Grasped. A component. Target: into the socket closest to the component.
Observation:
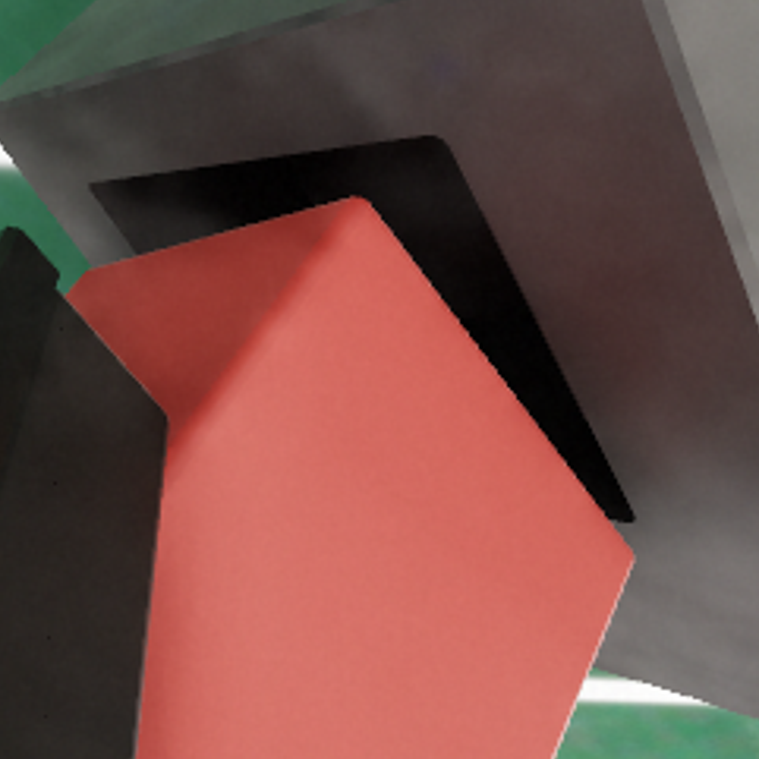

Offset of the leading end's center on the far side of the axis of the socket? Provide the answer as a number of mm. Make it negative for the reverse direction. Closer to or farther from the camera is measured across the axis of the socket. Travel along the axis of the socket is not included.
2
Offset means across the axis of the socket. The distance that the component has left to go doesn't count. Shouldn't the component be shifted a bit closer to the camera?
Yes
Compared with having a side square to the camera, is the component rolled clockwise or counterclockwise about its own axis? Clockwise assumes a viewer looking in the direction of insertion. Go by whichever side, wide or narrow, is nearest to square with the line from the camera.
clockwise
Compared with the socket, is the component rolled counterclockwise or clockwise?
counterclockwise
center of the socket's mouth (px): (341, 341)
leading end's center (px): (333, 395)
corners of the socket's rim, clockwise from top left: (85, 183), (442, 133), (639, 525), (285, 458)
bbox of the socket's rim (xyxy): [85, 133, 639, 525]
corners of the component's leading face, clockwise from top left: (86, 266), (366, 187), (643, 556), (314, 517)
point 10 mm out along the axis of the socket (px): (278, 434)
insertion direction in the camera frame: [0.56, -0.69, 0.47]
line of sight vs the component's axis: 62.1 deg
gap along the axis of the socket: 4 mm
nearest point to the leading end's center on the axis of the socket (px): (319, 374)
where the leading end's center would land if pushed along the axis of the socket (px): (355, 362)
